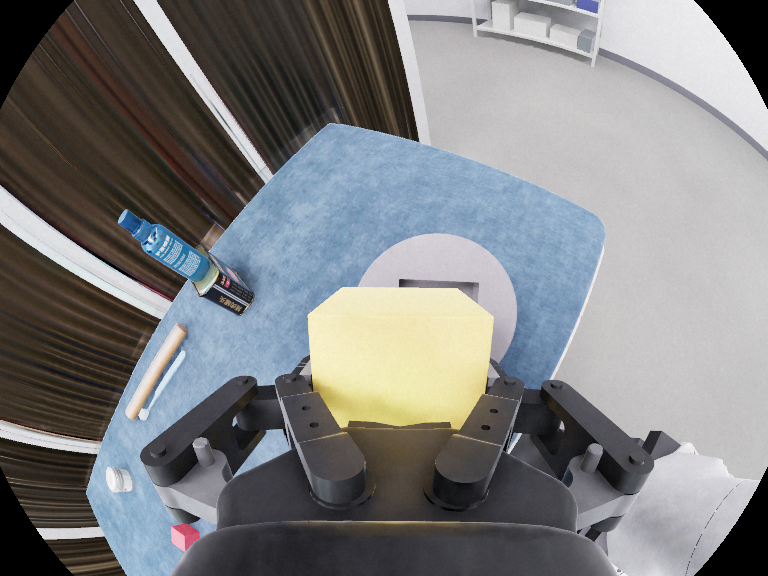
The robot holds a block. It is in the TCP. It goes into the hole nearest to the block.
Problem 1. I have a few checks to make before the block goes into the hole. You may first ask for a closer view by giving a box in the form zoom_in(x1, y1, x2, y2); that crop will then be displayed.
zoom_in(280, 250, 520, 490)
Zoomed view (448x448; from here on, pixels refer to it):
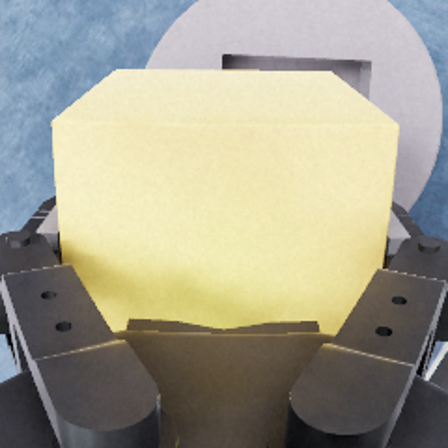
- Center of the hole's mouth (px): [293, 131]
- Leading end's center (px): [222, 173]
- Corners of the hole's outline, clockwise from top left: [222, 53], [372, 60], [357, 202], [215, 198]
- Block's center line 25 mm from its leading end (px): [222, 202]
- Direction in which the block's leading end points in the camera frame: [0.05, -0.15, 0.99]
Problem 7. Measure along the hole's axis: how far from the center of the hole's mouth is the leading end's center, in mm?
Hard to tell at this size: roughly 63 to 89 mm. A closer look would help.
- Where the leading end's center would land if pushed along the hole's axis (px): [222, 120]
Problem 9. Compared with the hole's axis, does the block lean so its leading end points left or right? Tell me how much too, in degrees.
0.3 deg left
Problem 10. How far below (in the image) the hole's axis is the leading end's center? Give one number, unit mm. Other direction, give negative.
-5.2
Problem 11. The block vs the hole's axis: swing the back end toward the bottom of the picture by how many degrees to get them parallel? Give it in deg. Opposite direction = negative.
-0.3
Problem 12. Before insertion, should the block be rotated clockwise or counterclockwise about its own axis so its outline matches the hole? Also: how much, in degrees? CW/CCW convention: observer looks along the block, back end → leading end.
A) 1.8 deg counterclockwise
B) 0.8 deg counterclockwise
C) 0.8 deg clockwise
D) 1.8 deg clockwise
D
